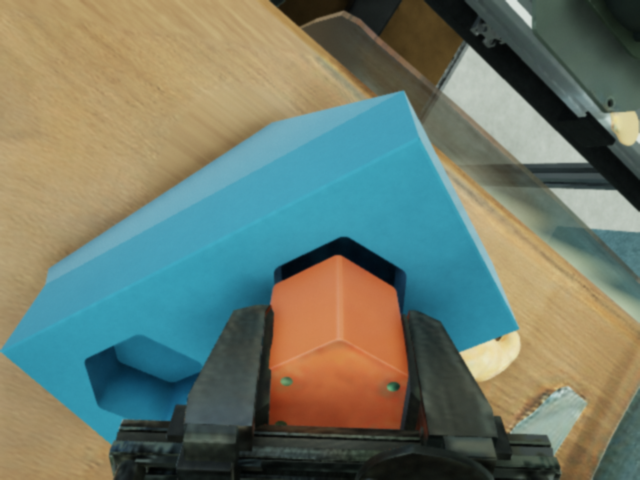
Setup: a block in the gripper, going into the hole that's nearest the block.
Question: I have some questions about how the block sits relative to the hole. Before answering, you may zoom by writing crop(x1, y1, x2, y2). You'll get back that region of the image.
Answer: crop(170, 180, 470, 480)
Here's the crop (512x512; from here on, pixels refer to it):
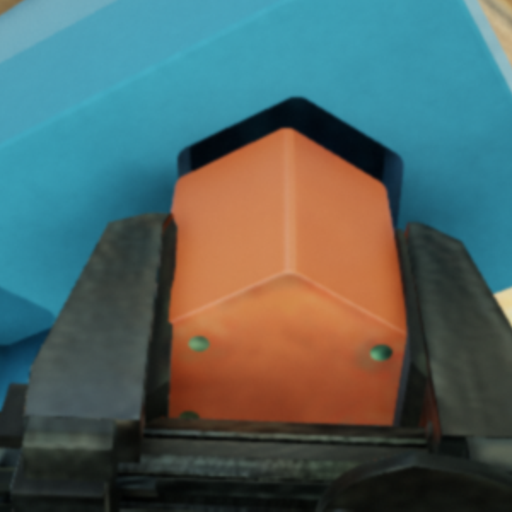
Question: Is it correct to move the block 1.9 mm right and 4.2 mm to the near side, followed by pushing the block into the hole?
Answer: Not yet. Swing the block's back end 3.1° to the far side, pivoting on its leading end. Then make that move, and push it straight in.
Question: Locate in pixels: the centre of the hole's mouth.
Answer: (291, 205)
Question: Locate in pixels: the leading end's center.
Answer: (281, 229)
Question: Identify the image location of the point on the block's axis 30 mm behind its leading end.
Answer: (283, 344)
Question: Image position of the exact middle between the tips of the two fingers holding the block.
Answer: (280, 270)
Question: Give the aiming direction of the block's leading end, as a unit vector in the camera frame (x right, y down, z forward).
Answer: [0.02, -0.50, 0.87]
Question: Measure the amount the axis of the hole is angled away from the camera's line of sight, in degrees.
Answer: 38.9°
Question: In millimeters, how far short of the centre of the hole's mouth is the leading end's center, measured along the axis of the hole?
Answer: 2.0 mm
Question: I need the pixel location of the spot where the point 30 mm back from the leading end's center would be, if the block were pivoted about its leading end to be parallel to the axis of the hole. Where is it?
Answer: (283, 351)
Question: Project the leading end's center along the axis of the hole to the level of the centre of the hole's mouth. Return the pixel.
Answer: (281, 222)
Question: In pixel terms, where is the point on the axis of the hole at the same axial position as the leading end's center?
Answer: (291, 211)
